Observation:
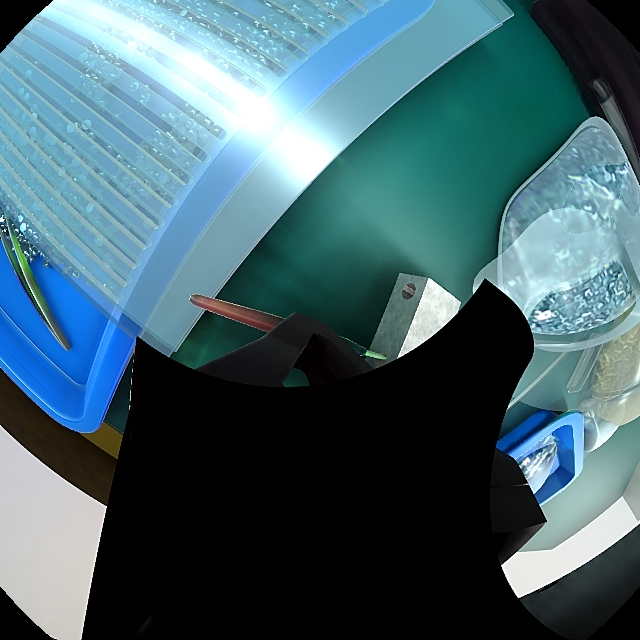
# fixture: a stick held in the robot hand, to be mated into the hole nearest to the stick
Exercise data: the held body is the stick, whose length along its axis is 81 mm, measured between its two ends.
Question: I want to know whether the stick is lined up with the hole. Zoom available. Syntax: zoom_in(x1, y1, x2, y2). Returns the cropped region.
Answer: zoom_in(330, 310, 430, 410)
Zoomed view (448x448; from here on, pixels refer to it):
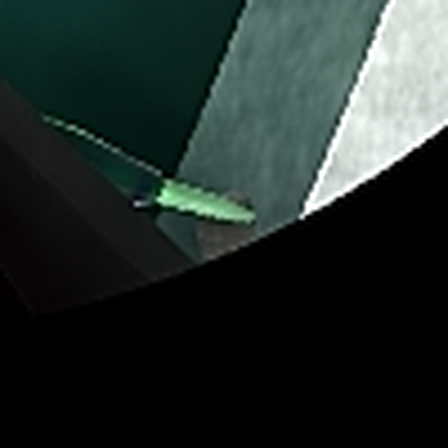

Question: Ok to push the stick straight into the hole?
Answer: No. Tilt the stick's rear end 2.6 degrees towards the camera, pivoting on its leading end. Move the stick 1.9 mm down in the image and 4.8 mm away from the camera. Then slide it straight in.

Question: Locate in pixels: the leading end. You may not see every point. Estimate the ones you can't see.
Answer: (250, 216)

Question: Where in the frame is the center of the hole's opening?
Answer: (226, 229)

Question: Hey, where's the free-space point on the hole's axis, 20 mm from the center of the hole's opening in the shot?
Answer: (80, 183)

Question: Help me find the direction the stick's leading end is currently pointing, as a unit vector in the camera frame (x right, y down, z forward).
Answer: [0.81, 0.28, 0.51]

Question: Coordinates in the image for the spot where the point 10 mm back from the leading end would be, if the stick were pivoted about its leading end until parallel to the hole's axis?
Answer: (179, 193)

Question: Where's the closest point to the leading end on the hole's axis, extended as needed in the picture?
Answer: (209, 223)

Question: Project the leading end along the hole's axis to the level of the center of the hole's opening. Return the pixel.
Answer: (266, 221)

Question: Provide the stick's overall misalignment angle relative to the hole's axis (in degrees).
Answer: 2.8
